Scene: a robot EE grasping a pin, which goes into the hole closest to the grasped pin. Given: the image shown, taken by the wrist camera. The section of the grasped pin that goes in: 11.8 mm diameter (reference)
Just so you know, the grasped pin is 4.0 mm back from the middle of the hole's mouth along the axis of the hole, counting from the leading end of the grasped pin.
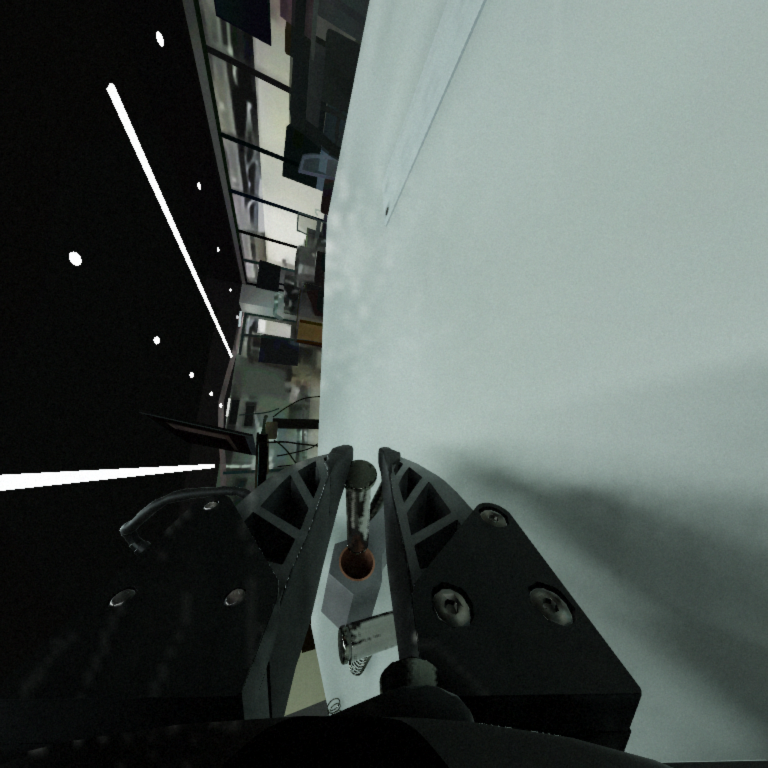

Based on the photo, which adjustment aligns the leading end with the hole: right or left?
right
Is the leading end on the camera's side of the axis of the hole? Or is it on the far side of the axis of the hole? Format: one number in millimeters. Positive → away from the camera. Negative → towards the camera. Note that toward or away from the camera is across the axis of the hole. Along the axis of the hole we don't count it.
6.6
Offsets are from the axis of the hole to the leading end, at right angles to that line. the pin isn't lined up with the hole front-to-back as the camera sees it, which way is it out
back, away from the camera
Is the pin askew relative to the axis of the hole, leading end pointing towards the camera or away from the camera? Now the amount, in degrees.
away, 12°
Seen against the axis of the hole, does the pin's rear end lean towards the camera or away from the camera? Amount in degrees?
towards, 12°
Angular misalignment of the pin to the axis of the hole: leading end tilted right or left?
right
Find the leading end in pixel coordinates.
(357, 544)
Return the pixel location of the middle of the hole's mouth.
(357, 561)
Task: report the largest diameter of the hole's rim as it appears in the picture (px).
33 px
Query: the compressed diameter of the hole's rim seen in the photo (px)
32 px
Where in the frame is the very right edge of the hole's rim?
(372, 565)
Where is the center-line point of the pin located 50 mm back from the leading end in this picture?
(358, 485)
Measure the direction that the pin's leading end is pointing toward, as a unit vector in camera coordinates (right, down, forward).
[-0.06, 0.87, 0.49]
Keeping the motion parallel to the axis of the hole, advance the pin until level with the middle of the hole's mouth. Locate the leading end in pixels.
(356, 549)
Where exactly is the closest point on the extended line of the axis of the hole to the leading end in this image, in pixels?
(358, 556)
